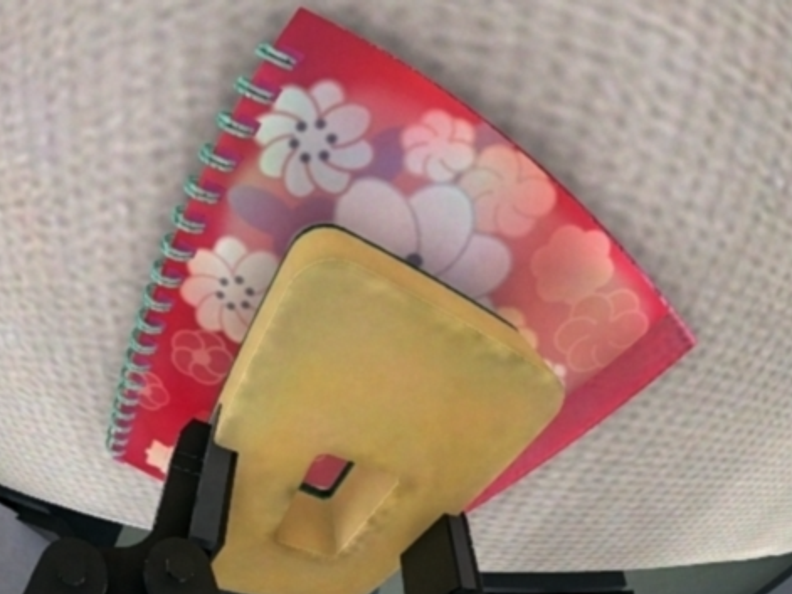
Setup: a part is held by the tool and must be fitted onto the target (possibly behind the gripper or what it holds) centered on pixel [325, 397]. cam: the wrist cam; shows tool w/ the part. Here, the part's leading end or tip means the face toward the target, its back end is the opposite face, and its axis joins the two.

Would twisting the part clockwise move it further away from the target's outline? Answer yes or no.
No
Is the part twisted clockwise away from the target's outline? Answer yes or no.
No
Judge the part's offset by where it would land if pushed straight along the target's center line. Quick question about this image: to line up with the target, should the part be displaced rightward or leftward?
It should be displaced leftward.
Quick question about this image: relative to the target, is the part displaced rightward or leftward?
It's displaced rightward.
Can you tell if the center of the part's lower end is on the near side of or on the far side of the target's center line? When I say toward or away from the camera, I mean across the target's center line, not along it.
near side
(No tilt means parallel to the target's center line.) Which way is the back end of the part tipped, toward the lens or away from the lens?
Toward the lens
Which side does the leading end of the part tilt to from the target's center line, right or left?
left
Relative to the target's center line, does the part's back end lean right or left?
right
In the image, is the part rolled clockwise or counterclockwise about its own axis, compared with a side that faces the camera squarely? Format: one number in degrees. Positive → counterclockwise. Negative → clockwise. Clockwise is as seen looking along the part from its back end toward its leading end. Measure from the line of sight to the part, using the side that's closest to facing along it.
-32
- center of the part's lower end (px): [329, 433]
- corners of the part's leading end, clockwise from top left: [309, 209], [530, 335], [343, 552], [174, 508]
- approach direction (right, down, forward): [0.06, -0.67, 0.74]
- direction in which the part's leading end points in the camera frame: [-0.14, -0.61, 0.78]
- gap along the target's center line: 26.4 mm
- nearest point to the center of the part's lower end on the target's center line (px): [314, 452]
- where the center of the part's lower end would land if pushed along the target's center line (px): [339, 378]
